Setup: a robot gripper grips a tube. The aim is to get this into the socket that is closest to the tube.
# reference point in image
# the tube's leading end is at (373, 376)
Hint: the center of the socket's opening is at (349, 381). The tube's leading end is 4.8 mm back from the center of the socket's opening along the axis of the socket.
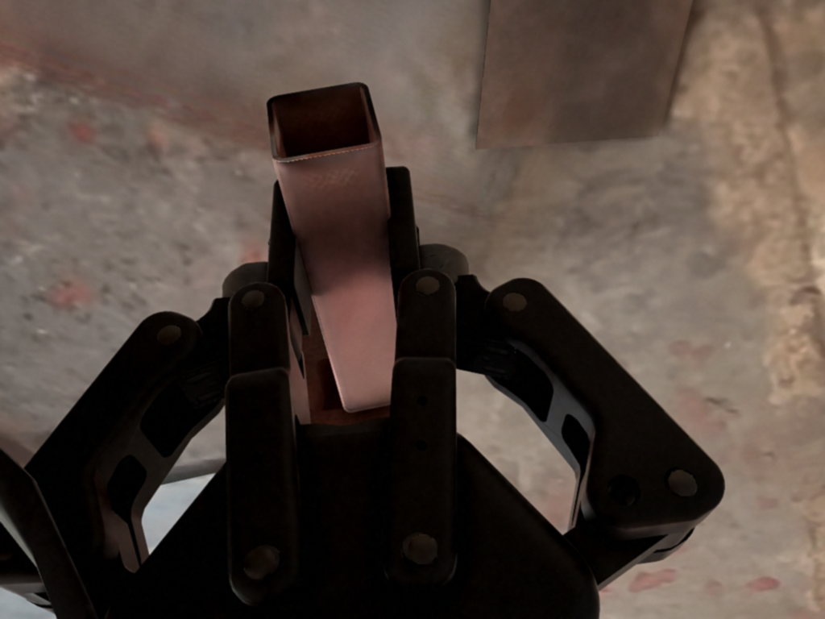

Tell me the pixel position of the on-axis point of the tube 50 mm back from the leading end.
(355, 285)
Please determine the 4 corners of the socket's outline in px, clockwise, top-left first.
(316, 359), (387, 353), (384, 405), (307, 411)
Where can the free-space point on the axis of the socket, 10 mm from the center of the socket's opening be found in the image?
(344, 360)
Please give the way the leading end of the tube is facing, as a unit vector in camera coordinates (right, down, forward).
[0.06, 0.61, 0.79]
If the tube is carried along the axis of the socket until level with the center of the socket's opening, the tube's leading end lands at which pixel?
(375, 387)
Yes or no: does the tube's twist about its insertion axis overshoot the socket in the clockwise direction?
No
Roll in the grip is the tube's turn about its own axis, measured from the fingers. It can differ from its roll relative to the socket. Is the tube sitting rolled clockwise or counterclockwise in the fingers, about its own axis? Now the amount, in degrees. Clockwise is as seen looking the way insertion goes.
Counterclockwise, 7°
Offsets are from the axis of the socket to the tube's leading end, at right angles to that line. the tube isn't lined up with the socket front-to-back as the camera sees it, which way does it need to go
back, away from the camera
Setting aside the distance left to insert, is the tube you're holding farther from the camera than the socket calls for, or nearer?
Nearer
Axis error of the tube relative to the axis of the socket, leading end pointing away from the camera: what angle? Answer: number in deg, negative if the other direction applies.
16
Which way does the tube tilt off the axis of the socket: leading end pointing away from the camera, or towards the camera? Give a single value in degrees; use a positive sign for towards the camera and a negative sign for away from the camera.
-16
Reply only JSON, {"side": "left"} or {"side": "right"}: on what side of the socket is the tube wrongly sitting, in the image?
{"side": "right"}
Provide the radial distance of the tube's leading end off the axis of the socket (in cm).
1.06 cm
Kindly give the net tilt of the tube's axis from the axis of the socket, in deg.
16°
